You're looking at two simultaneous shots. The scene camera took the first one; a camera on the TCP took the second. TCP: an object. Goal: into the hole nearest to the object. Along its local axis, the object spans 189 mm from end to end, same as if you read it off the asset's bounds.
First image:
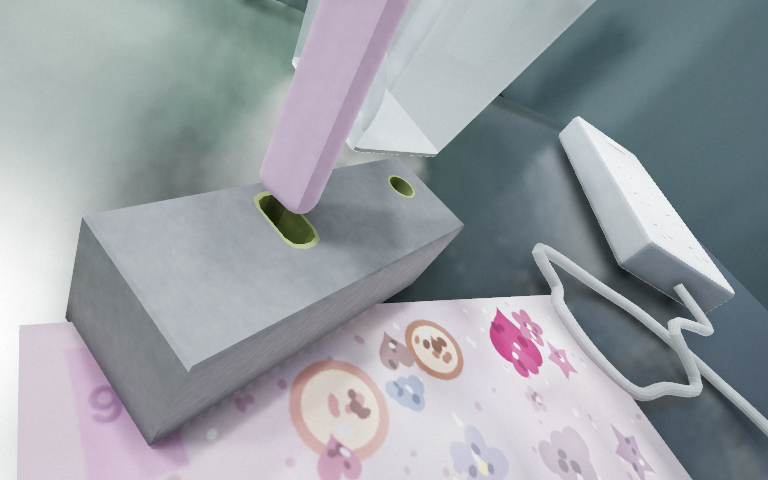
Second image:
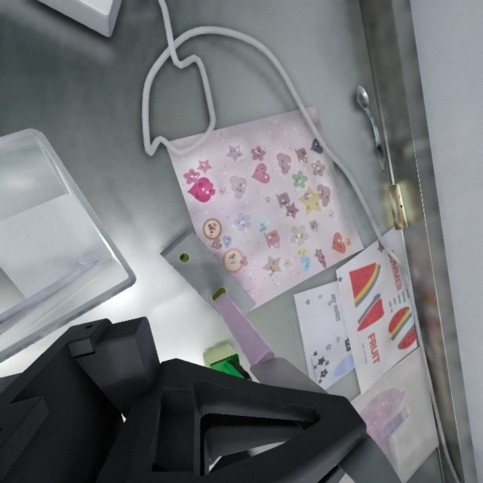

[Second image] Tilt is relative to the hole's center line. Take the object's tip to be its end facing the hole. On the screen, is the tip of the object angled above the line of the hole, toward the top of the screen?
Yes

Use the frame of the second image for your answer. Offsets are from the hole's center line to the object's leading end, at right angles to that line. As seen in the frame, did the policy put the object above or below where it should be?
Below

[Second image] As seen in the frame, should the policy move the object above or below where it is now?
Above

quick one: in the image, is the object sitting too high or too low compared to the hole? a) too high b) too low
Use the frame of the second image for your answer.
b

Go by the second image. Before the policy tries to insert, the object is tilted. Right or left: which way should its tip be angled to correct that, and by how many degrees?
Left, 7 degrees

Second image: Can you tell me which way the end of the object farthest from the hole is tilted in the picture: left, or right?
Left

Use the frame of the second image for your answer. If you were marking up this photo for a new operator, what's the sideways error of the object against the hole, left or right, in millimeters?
Left, 1 mm

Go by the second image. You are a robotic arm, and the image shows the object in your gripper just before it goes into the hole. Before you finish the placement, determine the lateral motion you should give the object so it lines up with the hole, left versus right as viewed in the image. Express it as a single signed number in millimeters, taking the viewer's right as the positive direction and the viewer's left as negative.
+1 mm

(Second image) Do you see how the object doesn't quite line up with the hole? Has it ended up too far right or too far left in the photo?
It's ended up too far left.
